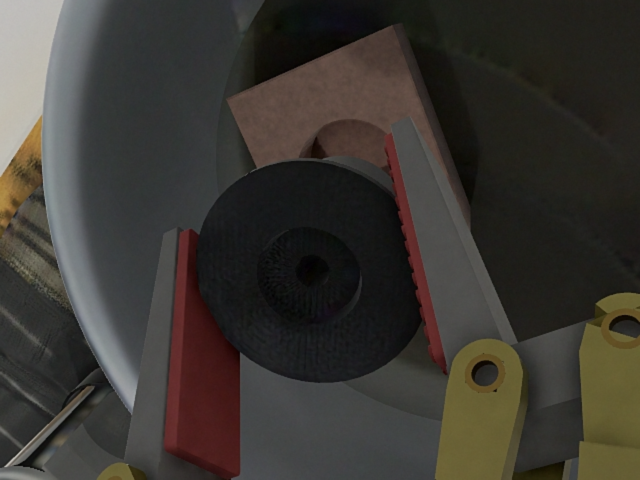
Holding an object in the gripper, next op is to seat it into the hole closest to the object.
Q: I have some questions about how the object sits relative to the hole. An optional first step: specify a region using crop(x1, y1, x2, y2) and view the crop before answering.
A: crop(280, 50, 570, 340)
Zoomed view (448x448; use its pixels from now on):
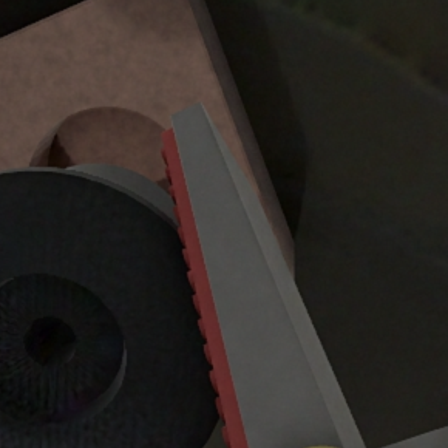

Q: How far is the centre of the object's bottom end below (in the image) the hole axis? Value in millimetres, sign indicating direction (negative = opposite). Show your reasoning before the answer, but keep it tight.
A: Leading end at (98, 259), hole at (108, 191)
Gap along the axis ≈ 67.6 mm
Pushed straight in, it lands at (148, 177)
Its miss has a component of 16.0 px up in the image
Scale that way ≈ 3.91 px/mm
Offset = 16.0 / 3.91 = 4.1 mm
So: -4.1

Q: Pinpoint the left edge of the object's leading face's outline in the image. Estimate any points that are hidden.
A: (3, 253)

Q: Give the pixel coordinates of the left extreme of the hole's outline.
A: (26, 187)

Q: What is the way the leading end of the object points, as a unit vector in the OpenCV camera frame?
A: [0.21, -0.33, 0.92]
